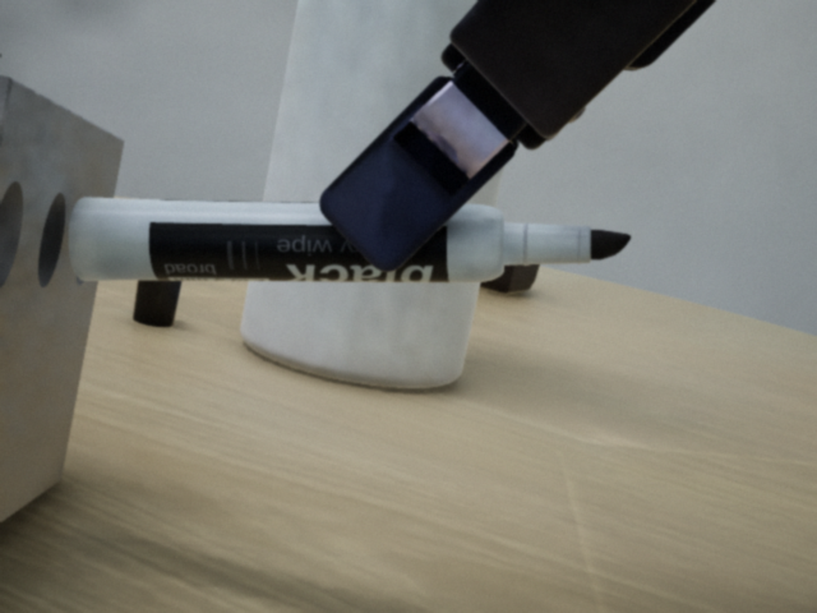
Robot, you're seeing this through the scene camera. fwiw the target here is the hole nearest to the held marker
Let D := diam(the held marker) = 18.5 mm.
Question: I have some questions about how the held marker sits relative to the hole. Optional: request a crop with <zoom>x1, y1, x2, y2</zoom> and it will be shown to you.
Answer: <zoom>0, 60, 450, 510</zoom>
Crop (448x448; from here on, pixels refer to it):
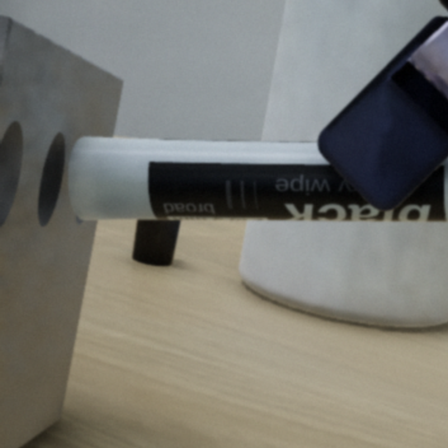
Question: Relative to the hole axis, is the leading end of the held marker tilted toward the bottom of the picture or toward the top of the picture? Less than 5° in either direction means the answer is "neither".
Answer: down
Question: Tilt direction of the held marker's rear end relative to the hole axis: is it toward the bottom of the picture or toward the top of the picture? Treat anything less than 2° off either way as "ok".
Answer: up
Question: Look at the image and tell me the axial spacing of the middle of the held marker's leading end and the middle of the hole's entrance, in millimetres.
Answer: 5
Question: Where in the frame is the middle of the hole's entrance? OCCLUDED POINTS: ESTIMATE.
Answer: (51, 179)
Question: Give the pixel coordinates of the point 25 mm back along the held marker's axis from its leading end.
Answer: (191, 179)
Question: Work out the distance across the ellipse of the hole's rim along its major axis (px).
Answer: 96
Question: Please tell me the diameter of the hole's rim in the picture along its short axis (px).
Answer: 21
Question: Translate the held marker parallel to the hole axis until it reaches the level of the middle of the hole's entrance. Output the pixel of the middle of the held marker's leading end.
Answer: (61, 174)
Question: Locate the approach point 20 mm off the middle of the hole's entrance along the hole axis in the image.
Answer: (143, 197)
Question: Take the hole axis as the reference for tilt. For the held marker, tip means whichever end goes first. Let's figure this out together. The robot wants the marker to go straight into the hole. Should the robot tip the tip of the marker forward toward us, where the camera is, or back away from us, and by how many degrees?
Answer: Forward toward us, 10 degrees.
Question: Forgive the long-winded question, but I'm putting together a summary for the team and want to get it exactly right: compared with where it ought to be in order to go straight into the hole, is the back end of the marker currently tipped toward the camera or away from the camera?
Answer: Toward
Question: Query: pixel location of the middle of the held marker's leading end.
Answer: (82, 178)
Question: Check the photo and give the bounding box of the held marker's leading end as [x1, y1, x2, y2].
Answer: [67, 136, 96, 219]
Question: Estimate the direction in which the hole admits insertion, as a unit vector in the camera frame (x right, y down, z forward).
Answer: [-0.98, -0.19, -0.04]
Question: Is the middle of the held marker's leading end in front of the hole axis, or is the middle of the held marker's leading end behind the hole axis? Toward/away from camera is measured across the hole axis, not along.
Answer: behind
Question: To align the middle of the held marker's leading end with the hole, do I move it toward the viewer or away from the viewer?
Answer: toward
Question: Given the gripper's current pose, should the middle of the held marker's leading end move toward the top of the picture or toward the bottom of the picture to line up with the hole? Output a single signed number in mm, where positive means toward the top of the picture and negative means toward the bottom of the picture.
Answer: -1
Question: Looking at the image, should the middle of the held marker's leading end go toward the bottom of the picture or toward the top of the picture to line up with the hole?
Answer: down
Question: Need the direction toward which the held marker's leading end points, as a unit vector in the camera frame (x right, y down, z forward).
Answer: [-0.99, -0.02, 0.13]
